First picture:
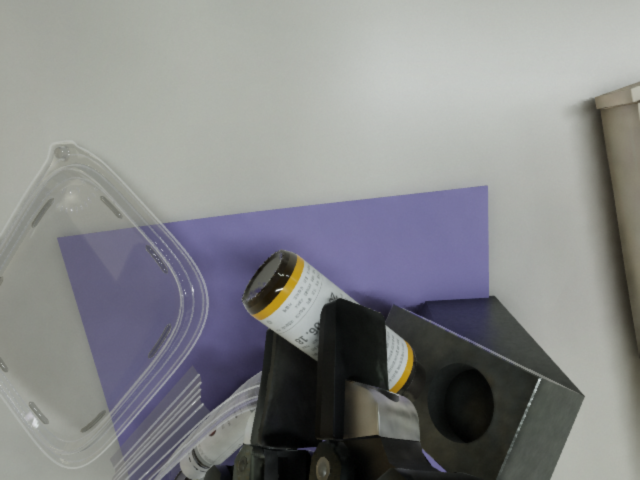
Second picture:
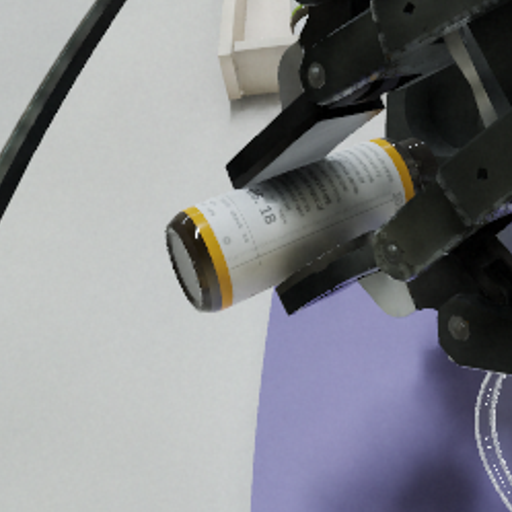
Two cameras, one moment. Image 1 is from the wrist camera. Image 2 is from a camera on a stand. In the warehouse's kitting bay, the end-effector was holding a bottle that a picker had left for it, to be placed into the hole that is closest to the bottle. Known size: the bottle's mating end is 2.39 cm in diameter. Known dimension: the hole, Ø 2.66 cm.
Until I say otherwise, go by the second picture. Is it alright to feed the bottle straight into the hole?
No. Swing the bottle's back end 5° up in the image and 16° toward the camera, pivoting on its leading end. Move the bottle 0.0149 m up in the image and 0.0022 m toward the camera. Then guide it straight in.
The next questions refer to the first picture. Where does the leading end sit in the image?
(406, 382)
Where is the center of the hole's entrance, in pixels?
(458, 401)
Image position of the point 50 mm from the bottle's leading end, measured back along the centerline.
(308, 310)
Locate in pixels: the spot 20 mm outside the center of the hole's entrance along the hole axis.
(422, 390)
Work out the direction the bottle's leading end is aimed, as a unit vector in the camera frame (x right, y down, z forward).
[0.73, 0.61, 0.32]
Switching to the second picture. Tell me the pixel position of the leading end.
(420, 170)
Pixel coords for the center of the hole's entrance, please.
(440, 108)
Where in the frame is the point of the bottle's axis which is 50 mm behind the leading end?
(257, 236)
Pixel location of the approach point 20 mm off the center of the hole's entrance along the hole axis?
(392, 118)
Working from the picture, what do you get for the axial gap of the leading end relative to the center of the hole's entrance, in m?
0.0112 m
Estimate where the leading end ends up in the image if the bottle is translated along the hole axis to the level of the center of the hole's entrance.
(446, 163)
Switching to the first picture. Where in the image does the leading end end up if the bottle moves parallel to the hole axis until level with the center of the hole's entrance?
(425, 388)
